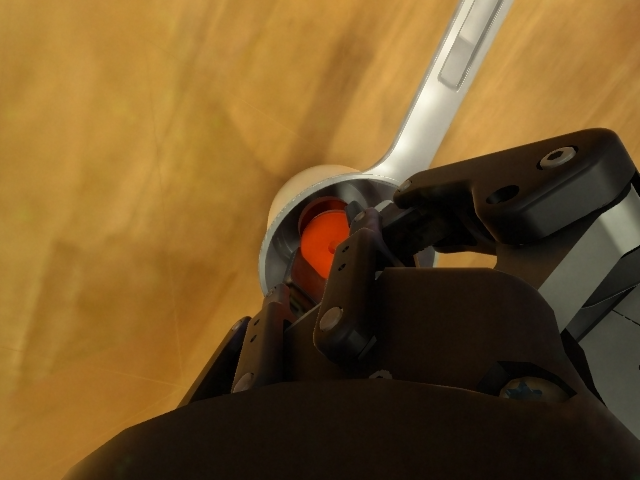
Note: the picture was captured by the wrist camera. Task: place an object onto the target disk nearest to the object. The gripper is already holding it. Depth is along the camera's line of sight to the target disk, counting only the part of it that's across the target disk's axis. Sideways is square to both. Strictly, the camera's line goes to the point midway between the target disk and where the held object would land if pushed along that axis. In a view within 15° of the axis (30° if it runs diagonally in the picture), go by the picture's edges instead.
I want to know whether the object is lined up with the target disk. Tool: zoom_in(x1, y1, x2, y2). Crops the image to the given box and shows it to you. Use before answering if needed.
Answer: zoom_in(270, 170, 390, 290)
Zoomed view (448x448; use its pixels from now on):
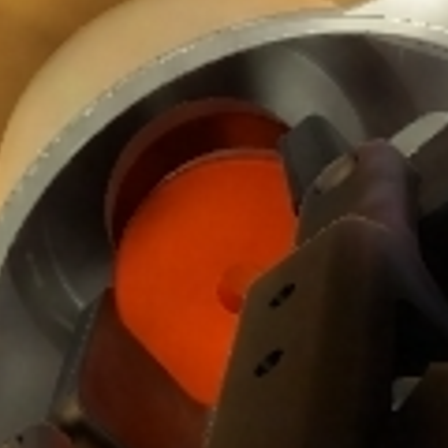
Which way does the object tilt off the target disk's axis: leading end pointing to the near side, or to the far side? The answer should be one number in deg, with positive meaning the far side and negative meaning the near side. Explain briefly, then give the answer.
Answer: Leading end at (248, 271)
10 mm back along its center line: (243, 289)
If it were straight, that would be at (266, 301)
The difference has a component of 19.7 px to the near side
At about 6.27 px/mm, that's 19.7 / 6.27 = 3.1 mm
Its back end leans asin(3.1 / 10) = 18° that way, so its leading end points to the far side
Answer: 18
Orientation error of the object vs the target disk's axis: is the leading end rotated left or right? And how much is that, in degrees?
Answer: right, 11°
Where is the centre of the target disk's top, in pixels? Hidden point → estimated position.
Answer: (225, 223)
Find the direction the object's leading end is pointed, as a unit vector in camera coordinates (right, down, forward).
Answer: [0.13, -0.24, 0.96]
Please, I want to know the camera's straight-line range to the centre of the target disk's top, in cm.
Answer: 17.2 cm
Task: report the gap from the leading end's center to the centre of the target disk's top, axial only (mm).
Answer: 18.2 mm
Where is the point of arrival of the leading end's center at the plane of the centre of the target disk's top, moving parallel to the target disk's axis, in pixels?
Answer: (220, 225)
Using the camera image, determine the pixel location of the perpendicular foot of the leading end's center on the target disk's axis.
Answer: (253, 269)
